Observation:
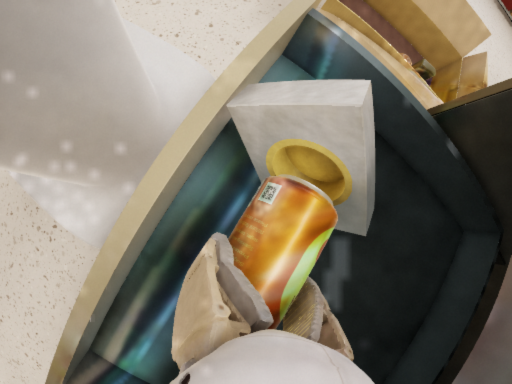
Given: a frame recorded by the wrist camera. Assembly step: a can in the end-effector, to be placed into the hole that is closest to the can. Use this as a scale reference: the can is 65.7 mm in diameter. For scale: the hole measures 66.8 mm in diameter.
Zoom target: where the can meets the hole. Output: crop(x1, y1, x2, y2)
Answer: crop(190, 60, 420, 290)
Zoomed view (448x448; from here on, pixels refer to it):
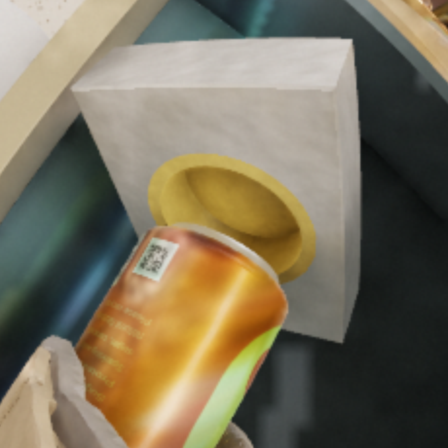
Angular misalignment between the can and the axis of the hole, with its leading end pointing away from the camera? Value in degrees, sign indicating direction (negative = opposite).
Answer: -18
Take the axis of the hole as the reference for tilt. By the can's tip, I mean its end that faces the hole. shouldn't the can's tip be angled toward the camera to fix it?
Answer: no
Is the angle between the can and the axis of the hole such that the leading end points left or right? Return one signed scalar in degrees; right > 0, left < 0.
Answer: 1
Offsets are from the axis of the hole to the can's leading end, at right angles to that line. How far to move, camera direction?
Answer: 7.3 mm away from the camera.
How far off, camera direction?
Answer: 7.3 mm too close to the camera.
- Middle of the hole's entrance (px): (228, 226)
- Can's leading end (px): (224, 256)
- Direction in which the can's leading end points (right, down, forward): [0.51, -0.84, 0.19]
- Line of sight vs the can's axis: 73°
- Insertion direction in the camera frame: [0.48, -0.73, 0.49]
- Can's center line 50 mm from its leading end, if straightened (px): (170, 359)
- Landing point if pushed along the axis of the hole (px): (242, 221)
